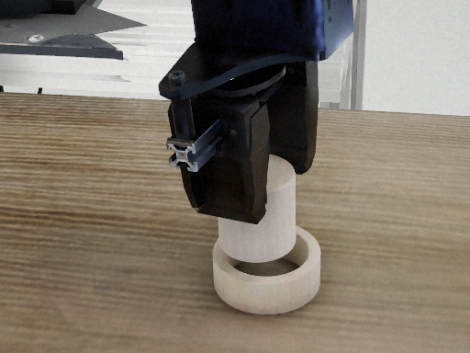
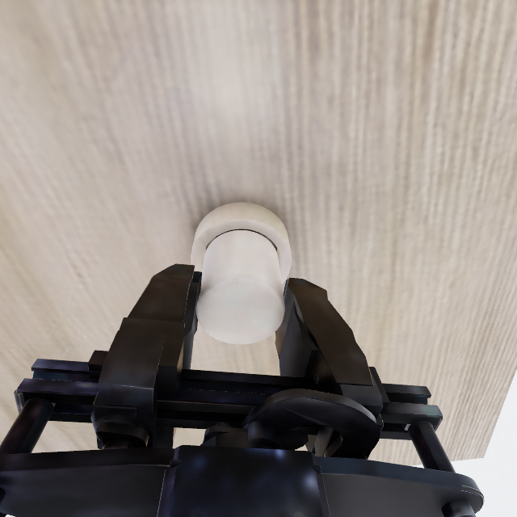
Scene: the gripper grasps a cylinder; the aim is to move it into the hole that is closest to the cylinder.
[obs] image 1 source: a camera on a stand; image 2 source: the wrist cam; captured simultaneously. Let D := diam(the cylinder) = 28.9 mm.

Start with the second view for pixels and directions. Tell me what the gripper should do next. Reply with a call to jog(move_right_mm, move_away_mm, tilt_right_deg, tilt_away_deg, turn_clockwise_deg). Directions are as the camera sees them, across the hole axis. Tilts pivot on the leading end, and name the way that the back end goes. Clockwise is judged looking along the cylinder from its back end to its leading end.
jog(0.1, 3.5, 0, 1, 0)
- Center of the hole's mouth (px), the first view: (266, 250)
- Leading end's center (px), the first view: (257, 240)
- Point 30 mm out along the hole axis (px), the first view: (265, 182)
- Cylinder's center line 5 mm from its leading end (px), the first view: (257, 229)
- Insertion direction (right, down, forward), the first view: [0.02, 0.85, 0.53]
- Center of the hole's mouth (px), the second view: (241, 263)
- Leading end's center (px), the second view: (241, 262)
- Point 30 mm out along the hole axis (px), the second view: (241, 315)
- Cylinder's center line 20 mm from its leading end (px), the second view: (240, 294)
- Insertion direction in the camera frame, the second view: [-0.03, -0.56, 0.82]
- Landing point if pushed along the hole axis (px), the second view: (241, 256)
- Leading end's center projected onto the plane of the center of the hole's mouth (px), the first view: (257, 248)
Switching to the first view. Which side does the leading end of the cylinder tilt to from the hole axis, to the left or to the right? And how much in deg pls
Right, 1°
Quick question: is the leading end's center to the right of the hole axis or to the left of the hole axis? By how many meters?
Left, 0.003 m
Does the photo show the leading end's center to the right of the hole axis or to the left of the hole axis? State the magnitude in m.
Left, 0.003 m
